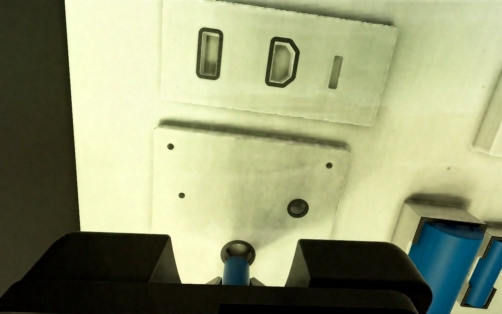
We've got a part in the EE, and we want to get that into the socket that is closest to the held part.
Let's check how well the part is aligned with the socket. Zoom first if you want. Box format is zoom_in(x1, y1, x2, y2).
zoom_in(180, 210, 280, 310)
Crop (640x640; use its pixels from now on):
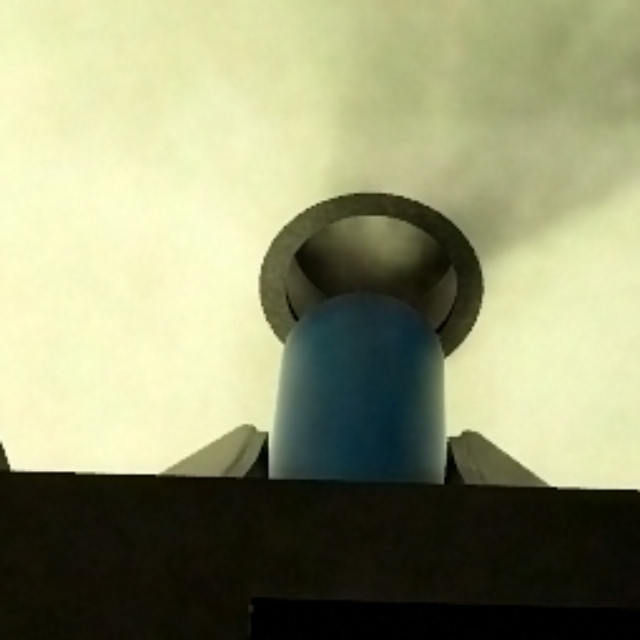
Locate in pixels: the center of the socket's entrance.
[371, 289]
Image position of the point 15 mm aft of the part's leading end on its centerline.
[357, 458]
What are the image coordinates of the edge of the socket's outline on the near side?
[376, 215]
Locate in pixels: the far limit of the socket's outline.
[366, 360]
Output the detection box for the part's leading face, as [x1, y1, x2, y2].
[281, 289, 444, 437]
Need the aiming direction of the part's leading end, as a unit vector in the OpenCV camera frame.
[-0.02, -0.18, 0.98]
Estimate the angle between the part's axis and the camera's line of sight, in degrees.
32°
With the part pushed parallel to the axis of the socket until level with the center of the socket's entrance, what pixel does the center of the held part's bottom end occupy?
[364, 335]
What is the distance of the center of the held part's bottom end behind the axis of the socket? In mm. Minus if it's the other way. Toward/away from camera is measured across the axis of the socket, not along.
+5.5
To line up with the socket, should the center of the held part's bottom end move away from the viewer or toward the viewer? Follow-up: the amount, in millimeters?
toward, 5.5 mm
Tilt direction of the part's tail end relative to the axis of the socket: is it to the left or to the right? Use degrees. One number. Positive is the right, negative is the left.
0
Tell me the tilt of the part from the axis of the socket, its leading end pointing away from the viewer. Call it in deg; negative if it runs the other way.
+8
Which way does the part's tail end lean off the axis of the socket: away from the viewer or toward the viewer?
toward
